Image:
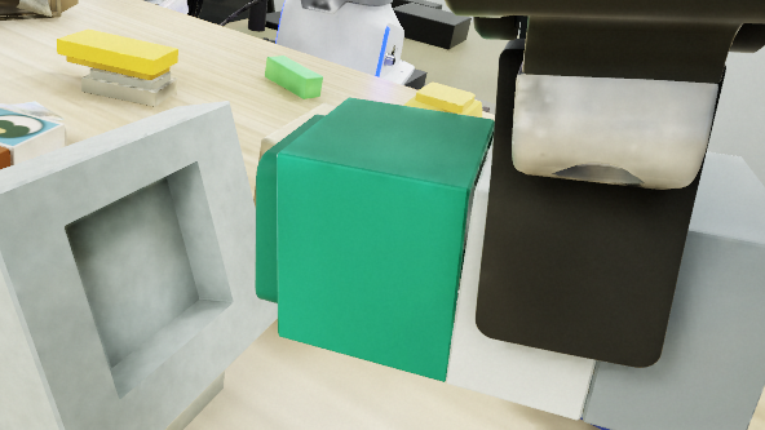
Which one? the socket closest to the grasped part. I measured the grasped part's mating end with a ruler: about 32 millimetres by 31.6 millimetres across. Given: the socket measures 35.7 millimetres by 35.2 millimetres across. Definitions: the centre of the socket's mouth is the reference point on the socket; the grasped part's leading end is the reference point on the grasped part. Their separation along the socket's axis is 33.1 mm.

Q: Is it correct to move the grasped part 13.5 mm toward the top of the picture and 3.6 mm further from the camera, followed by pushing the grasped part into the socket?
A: No. That move goes the wrong way. Tilt the grasped part's back end 11° toward the top of the picture and 14° nearer to the camera, pivoting on its leading end. Shift the grasped part 13.5 mm toward the bottom of the picture and 3.6 mm further from the camera. Then guide it straight in.
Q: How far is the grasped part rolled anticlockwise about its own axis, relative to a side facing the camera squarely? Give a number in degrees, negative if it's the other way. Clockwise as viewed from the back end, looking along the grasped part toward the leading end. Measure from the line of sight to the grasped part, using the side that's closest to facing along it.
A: 29
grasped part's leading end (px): (288,201)
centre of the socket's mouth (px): (161,270)
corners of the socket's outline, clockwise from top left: (62,226), (197,160), (234,301), (119,400)
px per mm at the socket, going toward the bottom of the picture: 5.0
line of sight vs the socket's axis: 45°
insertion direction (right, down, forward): [-0.88, 0.05, 0.48]
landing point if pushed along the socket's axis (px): (153,202)
